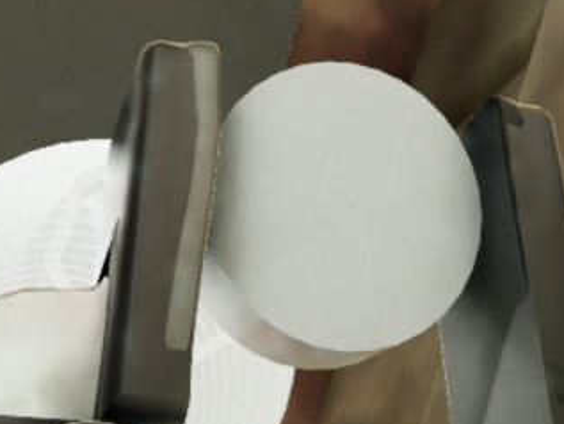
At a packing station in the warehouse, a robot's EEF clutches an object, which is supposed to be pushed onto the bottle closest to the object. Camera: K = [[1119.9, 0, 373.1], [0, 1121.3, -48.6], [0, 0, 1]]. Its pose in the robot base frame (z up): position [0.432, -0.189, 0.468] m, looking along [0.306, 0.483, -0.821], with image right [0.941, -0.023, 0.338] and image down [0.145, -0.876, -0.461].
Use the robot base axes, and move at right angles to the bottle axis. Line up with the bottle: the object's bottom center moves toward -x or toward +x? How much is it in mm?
15.7 mm -x
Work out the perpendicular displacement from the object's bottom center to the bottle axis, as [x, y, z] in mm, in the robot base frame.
[-15.7, -3.0, 0.0]
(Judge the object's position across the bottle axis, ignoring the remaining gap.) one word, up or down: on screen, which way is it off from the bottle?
up
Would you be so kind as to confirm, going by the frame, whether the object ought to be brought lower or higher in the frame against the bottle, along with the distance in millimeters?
Lower, 3.4 mm
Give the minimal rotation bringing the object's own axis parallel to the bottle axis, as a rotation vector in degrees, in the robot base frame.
[-1, 0, 0]
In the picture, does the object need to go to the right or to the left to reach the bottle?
It needs to go to the left.
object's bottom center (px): (313, 227)
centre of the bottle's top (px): (164, 252)
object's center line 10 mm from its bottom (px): (341, 203)
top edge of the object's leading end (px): (317, 101)
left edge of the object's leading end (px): (179, 214)
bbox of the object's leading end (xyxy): [180, 100, 436, 369]
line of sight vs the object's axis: 22 deg
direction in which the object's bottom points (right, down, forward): [-0.33, 0.45, 0.83]
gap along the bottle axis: 2.8 mm
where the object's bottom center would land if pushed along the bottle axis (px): (306, 234)
